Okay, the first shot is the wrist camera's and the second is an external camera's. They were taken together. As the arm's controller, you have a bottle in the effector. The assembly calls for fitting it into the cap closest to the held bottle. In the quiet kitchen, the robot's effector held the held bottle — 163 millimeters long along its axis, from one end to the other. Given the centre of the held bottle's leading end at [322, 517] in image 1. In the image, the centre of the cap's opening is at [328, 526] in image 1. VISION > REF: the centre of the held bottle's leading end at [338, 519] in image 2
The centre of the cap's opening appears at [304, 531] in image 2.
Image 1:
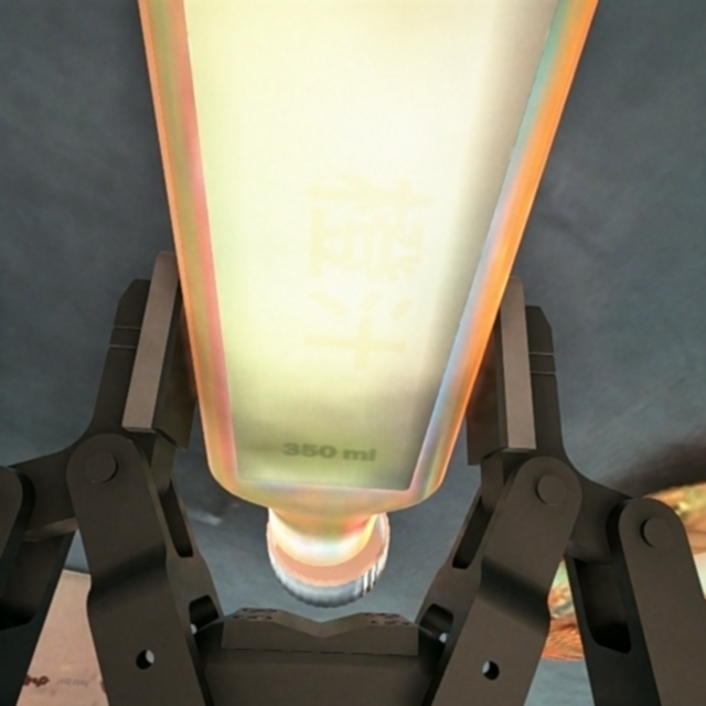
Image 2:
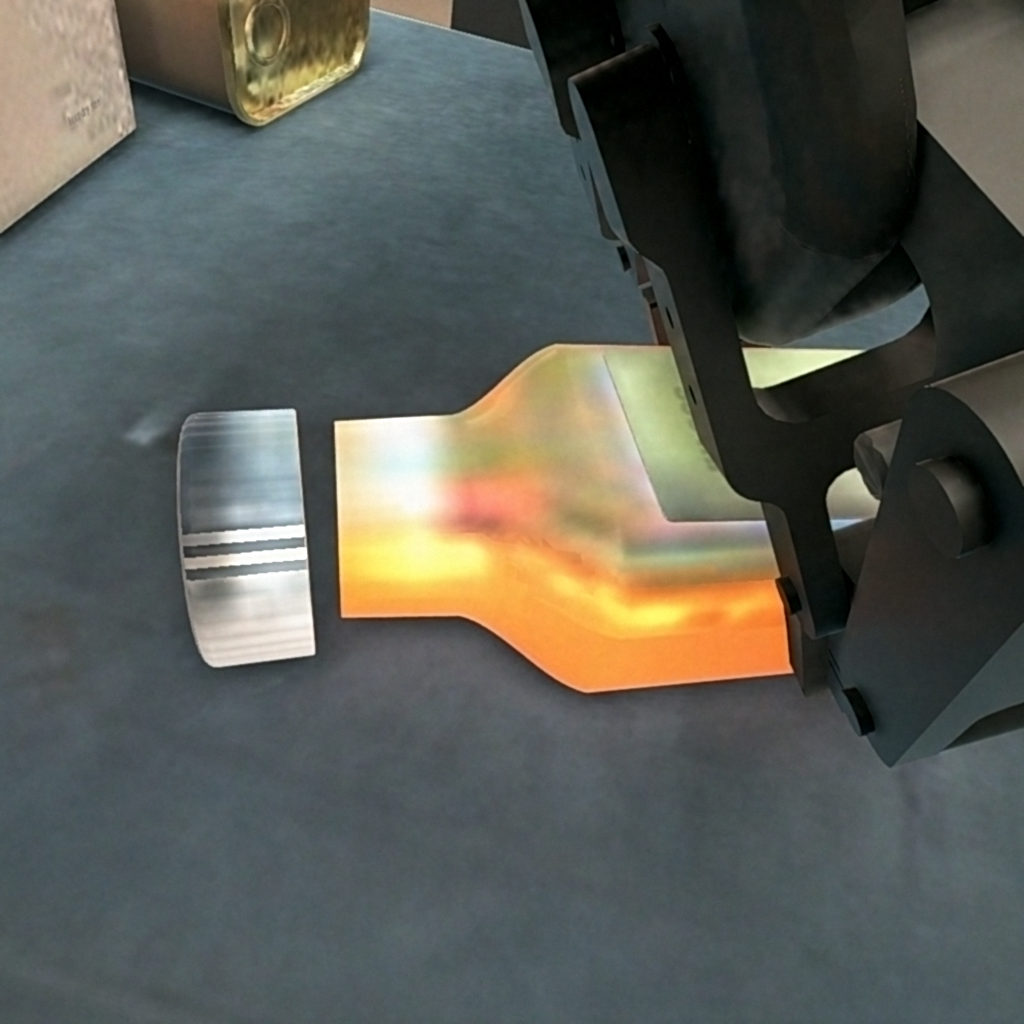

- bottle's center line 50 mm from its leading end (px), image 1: [331, 412]
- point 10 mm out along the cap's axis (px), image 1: [327, 509]
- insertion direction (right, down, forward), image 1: [-0.02, 0.76, 0.65]
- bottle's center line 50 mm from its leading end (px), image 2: [614, 509]
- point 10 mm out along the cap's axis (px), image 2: [365, 526]
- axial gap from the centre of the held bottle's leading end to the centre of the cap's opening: 5.6 mm
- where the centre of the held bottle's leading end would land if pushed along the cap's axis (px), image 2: [304, 522]
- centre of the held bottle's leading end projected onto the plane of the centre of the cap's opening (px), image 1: [322, 526]

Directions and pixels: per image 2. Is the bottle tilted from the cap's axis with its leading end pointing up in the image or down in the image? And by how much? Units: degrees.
up, 2.6°

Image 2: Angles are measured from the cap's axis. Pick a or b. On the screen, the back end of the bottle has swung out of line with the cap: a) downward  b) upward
a

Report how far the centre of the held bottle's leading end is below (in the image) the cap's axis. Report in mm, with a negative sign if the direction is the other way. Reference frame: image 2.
-1.6

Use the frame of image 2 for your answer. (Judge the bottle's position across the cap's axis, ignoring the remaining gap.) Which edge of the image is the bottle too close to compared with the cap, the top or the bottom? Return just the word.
top

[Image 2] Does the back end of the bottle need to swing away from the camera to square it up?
Yes

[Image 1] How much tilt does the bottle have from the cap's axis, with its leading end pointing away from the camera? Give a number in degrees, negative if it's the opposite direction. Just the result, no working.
0.4
